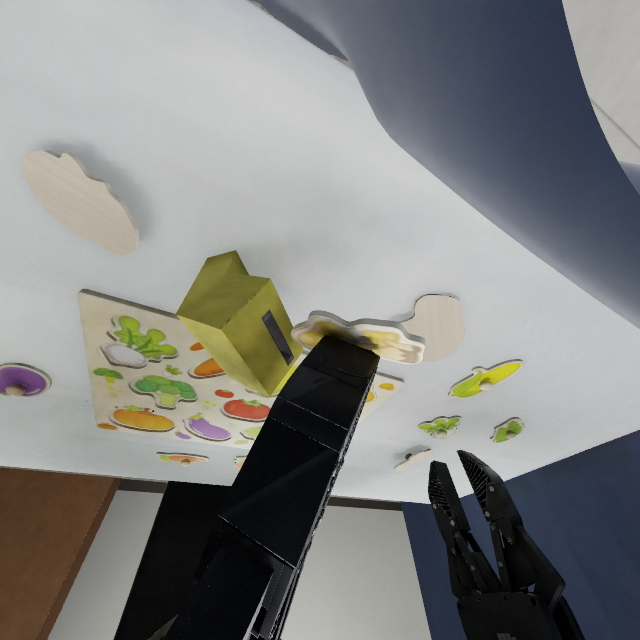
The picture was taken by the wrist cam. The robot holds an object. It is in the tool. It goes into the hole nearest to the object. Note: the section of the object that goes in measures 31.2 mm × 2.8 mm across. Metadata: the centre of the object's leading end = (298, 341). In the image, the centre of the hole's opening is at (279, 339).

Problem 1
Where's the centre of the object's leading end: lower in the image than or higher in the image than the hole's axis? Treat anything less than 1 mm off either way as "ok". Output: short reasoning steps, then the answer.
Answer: Leading end at (298, 341), hole at (279, 339)
Gap along the axis ≈ 13.5 mm
Pushed straight in, it lands at (280, 335)
Its miss has a component of 4.0 px toward the top of the picture
Scale that way ≈ 1.75 px/mm
Offset = 4.0 / 1.75 = 2.3 mm
Answer: higher
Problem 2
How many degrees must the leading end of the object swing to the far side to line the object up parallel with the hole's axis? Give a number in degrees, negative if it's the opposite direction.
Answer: -11
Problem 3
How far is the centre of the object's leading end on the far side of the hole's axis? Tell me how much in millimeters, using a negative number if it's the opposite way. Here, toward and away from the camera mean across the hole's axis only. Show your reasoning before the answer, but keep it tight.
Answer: Leading end at (298, 341), hole at (279, 339)
Gap along the axis ≈ 13.5 mm
Pushed straight in, it lands at (280, 335)
Its miss has a component of 0.9 px to the near side
Scale that way ≈ 1.11 px/mm
Offset = 0.9 / 1.11 = 0.8 mm
Answer: -0.8
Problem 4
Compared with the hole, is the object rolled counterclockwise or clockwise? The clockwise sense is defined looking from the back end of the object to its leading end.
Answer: counterclockwise
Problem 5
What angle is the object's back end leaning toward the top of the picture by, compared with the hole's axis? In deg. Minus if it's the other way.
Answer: 12
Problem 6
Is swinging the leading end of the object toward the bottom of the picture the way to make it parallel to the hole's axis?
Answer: no
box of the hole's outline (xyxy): [264, 314, 292, 362]
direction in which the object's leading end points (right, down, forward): [-0.76, 0.05, 0.65]
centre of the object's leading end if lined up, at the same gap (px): (297, 345)
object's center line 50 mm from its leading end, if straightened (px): (386, 367)
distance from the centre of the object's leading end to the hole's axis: 2.4 mm
